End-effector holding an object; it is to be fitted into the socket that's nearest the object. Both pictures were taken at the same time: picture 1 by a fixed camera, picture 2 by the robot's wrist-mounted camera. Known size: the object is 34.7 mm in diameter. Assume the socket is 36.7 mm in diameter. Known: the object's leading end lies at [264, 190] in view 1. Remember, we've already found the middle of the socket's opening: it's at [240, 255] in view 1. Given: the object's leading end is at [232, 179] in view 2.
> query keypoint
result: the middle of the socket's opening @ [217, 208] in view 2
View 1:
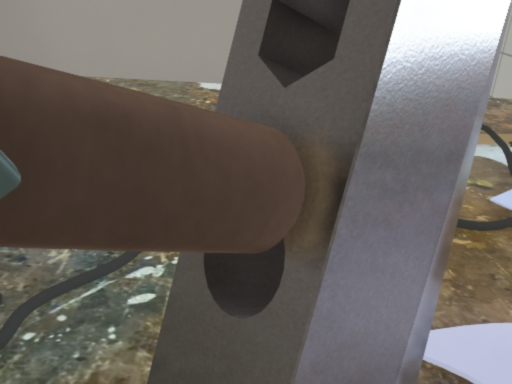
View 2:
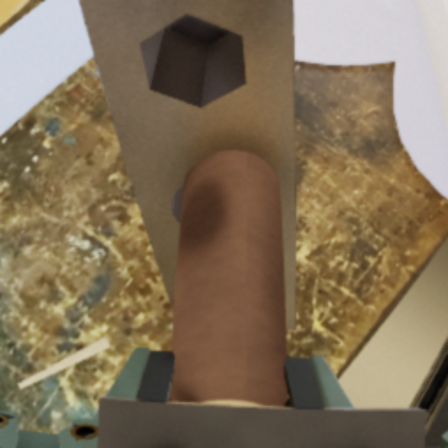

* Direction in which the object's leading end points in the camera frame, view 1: [0.73, 0.10, 0.68]
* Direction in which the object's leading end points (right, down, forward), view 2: [-0.01, -0.82, 0.57]
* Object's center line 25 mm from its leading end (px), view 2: [231, 233]
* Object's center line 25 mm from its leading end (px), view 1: [191, 180]
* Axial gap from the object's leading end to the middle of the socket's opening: 5 mm
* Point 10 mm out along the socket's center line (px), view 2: [215, 228]
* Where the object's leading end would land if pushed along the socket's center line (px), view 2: [232, 169]
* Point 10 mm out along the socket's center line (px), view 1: [214, 253]

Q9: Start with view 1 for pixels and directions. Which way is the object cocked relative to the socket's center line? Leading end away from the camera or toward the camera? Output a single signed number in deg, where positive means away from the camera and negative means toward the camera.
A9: 0.7

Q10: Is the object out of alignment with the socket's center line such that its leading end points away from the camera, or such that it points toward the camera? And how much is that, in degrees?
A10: 0.7° away

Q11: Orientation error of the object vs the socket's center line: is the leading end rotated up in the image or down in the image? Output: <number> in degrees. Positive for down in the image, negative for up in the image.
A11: -1.6

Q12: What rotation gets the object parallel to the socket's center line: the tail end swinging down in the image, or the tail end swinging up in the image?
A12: Up

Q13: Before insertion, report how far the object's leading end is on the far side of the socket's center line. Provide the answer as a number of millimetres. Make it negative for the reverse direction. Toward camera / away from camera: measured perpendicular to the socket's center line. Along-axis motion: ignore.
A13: -13

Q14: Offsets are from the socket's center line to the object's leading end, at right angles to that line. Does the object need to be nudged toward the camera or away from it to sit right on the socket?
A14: Away from it
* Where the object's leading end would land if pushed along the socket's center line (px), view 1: [276, 192]

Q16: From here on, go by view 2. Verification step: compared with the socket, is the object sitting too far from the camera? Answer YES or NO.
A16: NO

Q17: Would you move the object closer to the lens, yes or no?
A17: No

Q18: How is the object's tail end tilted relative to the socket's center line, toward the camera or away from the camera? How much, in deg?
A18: 1.3° away

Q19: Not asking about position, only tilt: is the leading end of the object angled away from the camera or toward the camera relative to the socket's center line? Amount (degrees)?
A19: 1.3° toward
